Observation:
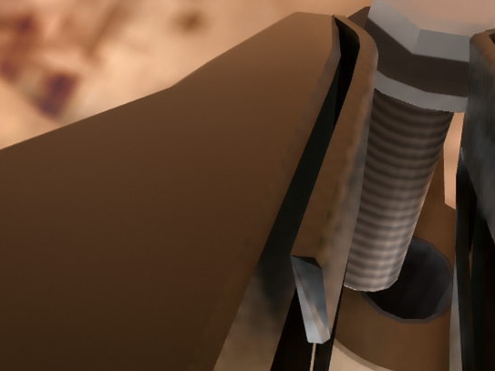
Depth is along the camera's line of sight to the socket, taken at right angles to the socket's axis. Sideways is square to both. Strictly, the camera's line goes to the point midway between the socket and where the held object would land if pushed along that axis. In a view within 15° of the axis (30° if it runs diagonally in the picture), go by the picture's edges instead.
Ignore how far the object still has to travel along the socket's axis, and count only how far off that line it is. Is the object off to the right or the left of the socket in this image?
The left
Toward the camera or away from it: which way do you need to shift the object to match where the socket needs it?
Away
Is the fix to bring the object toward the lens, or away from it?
Away from the lens, 3.6 mm.
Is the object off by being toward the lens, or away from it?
Toward the lens, 3.6 mm.
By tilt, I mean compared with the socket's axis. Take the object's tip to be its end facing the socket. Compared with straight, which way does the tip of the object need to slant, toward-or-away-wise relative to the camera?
Away from the camera
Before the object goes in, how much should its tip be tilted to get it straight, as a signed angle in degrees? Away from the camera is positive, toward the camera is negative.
+18°
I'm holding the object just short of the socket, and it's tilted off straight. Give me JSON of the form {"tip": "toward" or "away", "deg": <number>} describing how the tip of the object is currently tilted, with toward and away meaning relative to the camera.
{"tip": "toward", "deg": 18}
